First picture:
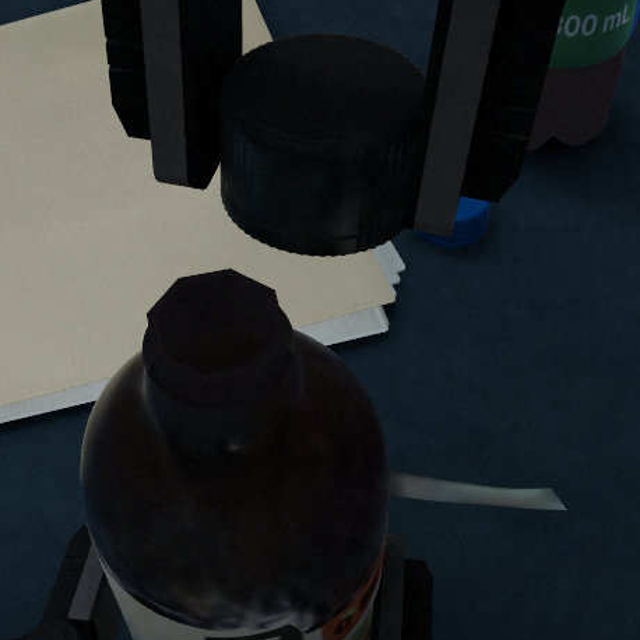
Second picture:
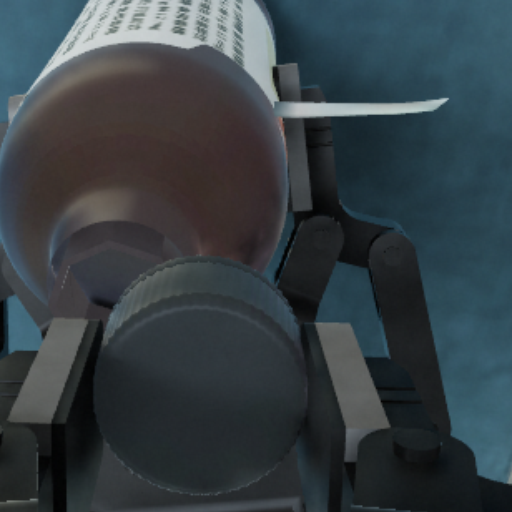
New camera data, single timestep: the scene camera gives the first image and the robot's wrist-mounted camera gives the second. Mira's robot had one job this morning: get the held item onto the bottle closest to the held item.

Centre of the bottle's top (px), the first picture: [216, 322]
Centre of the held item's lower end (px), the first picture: [319, 192]
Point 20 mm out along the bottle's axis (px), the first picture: [206, 245]
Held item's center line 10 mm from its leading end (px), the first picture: [323, 137]
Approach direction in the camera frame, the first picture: [0.06, 0.58, 0.81]
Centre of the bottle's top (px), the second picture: [116, 302]
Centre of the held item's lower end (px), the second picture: [202, 348]
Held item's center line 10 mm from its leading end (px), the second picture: [201, 374]
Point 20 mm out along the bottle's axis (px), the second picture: [103, 361]
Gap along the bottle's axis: 28.0 mm
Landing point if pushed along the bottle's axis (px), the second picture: [208, 267]
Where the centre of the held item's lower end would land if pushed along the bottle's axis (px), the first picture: [318, 306]

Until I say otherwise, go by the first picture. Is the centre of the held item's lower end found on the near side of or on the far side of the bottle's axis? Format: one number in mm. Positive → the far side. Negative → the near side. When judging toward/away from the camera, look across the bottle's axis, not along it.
2.1

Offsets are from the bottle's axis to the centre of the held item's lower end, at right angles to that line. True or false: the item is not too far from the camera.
False

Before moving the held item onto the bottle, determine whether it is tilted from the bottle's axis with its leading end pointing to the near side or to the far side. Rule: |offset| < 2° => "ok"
Near side

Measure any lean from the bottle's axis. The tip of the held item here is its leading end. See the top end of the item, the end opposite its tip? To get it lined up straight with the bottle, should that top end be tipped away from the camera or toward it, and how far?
Toward the camera, 9 degrees.

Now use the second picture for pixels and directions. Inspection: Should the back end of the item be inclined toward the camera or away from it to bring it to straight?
The back end should be inclined 9° away from the camera.

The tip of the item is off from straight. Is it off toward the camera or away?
away

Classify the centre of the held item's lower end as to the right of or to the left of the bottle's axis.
Right
